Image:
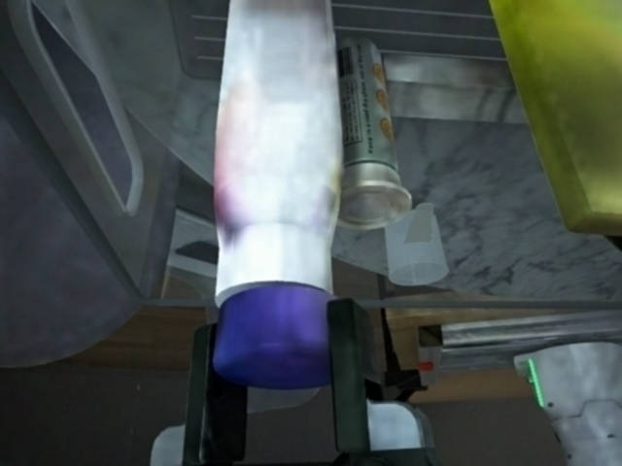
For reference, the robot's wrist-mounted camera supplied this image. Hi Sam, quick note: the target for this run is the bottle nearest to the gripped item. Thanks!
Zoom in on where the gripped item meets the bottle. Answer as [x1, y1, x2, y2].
[180, 200, 430, 450]
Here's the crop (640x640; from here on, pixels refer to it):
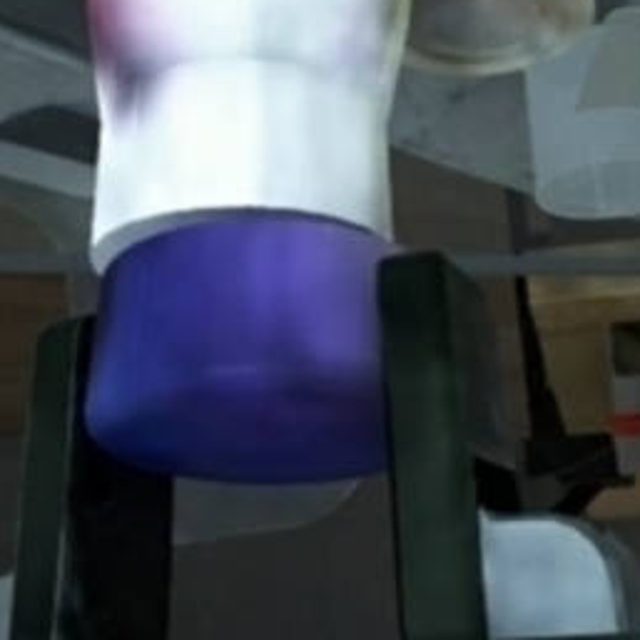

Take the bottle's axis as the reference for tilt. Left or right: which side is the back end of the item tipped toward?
Left

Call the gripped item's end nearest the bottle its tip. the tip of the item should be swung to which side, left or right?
left

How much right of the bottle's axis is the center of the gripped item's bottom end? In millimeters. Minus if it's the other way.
3.1

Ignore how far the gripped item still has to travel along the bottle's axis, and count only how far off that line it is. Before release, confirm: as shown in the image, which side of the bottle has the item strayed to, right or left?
Right

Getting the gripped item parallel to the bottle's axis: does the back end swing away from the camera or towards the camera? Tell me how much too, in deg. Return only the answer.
5° away

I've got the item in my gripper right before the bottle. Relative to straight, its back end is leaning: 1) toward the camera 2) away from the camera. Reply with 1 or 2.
1
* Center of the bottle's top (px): (243, 263)
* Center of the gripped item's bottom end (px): (269, 289)
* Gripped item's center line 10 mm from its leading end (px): (266, 371)
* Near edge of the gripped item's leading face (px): (272, 213)
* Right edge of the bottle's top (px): (393, 262)
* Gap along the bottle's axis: 3.2 mm
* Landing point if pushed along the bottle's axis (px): (269, 264)
